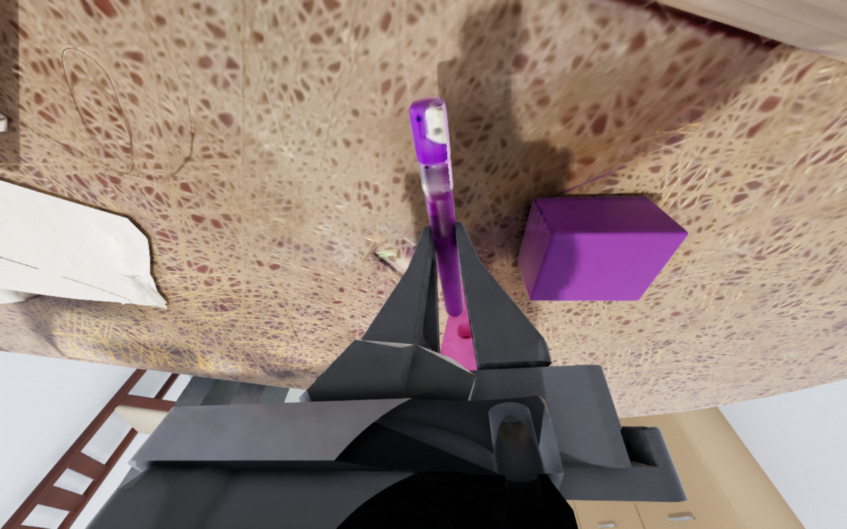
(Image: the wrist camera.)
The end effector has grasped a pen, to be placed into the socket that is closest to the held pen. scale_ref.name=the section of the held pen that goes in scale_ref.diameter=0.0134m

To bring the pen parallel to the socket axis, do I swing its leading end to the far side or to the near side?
Near side
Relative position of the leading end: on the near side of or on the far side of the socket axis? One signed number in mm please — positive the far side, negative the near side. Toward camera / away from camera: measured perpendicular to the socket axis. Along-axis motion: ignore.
-3.5
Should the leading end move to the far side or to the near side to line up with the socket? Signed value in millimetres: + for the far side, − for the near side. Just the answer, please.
3.5
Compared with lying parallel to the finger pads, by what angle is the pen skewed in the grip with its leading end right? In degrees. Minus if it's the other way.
-1
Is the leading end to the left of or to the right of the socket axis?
Left
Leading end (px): [455, 310]
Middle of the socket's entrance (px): [466, 330]
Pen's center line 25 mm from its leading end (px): [452, 288]
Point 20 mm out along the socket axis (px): [464, 315]
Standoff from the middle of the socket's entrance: 31.0 mm
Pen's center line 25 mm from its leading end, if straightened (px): [451, 286]
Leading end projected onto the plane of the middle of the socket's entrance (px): [458, 335]
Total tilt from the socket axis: 3°
